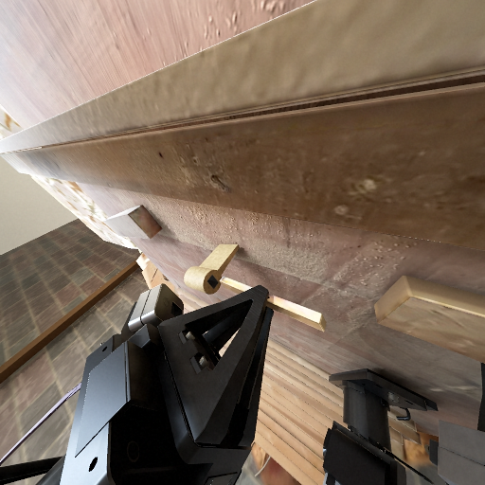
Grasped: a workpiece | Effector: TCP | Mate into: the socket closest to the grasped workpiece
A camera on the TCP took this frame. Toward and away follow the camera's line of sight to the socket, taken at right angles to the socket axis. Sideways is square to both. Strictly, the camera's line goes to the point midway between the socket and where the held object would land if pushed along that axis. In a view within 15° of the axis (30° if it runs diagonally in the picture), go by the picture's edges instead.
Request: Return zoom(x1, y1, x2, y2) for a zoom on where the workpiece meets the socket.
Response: zoom(170, 220, 270, 320)
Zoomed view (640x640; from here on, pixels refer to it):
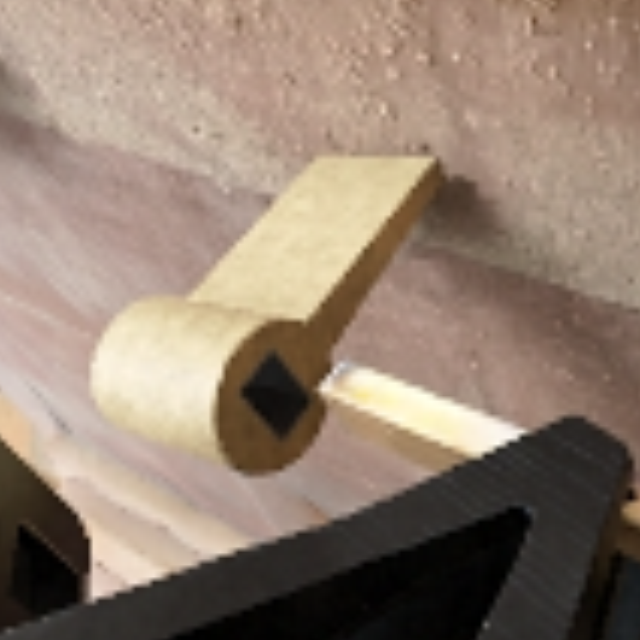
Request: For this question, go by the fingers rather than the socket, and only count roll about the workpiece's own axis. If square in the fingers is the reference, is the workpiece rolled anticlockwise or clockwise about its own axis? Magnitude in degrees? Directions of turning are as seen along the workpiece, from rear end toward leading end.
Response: Unclear from this view: somewhere between 9° clockwise and 20° anticlockwise. I'd look again from closer, or from another side.
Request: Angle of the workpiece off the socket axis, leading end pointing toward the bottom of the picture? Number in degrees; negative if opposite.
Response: -6
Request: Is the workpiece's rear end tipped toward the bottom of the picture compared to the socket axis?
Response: yes
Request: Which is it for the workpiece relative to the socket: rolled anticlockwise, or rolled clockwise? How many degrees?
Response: Hard to tell from this view: probably between 12° clockwise and 17° anticlockwise. I'd look again from closer, or from another side.
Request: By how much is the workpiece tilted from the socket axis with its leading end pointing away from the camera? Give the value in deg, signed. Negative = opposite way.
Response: +1
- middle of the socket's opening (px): (277, 396)
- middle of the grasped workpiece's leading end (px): (342, 395)
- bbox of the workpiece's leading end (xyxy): [313, 356, 369, 432]
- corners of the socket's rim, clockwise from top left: (272, 350), (311, 399), (282, 441), (240, 392)
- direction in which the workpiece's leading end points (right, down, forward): [-0.75, -0.09, 0.65]
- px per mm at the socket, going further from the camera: 4.1
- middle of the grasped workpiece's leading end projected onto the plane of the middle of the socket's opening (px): (289, 381)
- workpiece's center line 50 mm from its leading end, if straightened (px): (590, 457)
